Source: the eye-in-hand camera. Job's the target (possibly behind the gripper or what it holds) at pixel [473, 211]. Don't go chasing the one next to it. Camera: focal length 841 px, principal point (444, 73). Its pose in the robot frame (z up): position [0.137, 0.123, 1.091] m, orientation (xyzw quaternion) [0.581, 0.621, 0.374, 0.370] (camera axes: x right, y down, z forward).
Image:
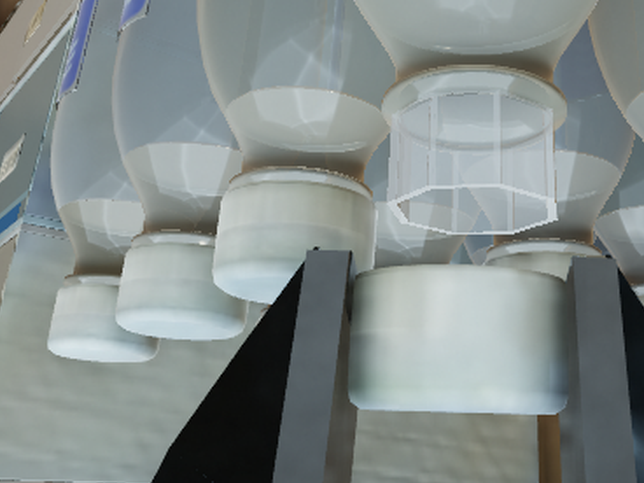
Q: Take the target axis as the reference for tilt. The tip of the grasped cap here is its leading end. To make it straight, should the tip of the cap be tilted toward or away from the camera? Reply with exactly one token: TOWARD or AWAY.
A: AWAY
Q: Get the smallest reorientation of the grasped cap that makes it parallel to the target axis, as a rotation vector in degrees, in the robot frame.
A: [0, -5, 0]
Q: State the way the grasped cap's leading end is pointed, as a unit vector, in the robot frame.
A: [-0.08, 0.00, -1.00]
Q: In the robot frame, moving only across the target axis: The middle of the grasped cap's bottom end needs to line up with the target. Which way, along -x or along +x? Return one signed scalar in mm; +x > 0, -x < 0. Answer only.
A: -2.8
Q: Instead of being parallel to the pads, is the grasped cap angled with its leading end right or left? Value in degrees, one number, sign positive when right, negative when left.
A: 0
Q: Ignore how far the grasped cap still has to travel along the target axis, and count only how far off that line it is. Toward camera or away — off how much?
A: 2.7 mm away from the camera.
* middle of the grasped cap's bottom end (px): (459, 281)
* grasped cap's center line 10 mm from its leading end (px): (458, 351)
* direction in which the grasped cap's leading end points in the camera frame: [0.03, -0.93, 0.37]
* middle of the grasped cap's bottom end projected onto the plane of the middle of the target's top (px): (460, 216)
